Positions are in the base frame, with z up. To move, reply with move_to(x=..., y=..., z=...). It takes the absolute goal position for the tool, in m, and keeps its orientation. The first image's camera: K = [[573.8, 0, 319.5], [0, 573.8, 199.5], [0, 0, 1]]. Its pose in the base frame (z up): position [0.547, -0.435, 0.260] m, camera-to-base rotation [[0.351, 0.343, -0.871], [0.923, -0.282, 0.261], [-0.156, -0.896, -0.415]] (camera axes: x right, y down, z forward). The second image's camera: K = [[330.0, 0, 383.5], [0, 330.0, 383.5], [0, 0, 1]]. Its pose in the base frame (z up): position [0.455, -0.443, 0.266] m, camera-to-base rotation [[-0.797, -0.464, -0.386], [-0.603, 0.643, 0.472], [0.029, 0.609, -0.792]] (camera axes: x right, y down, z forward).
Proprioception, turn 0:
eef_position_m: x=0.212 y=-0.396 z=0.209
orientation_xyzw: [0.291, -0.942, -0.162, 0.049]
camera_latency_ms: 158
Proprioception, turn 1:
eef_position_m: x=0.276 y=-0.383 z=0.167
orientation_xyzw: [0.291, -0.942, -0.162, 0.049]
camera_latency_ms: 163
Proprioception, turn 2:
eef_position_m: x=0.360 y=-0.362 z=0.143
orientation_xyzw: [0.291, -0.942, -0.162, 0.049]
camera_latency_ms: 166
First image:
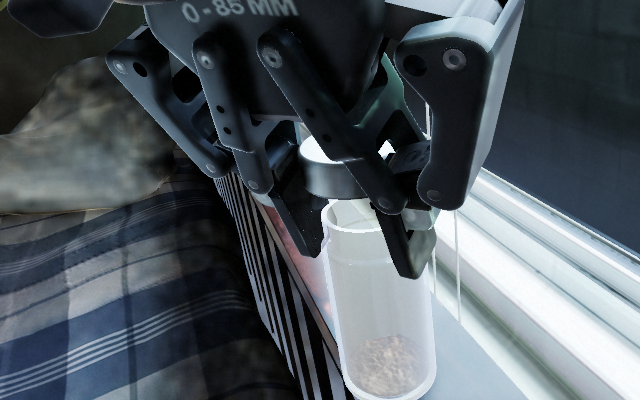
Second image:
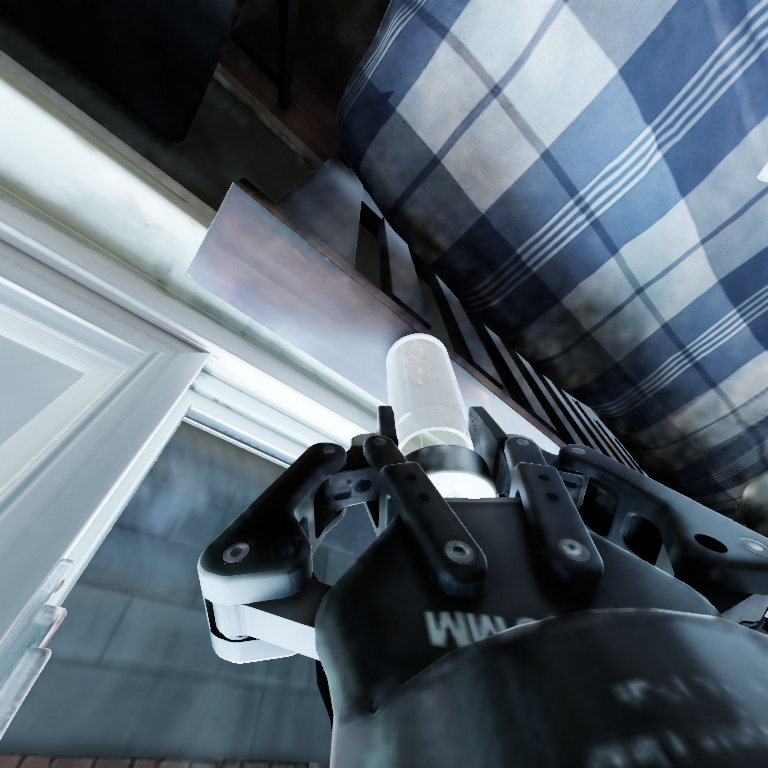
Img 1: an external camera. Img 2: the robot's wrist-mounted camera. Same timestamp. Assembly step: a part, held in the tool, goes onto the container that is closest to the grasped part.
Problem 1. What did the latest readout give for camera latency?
166 ms
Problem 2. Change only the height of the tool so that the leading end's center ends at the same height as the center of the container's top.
move_to(x=0.360, y=-0.362, z=0.125)
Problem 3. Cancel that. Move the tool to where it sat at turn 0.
move_to(x=0.212, y=-0.396, z=0.209)
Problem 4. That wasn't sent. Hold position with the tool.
move_to(x=0.360, y=-0.362, z=0.143)
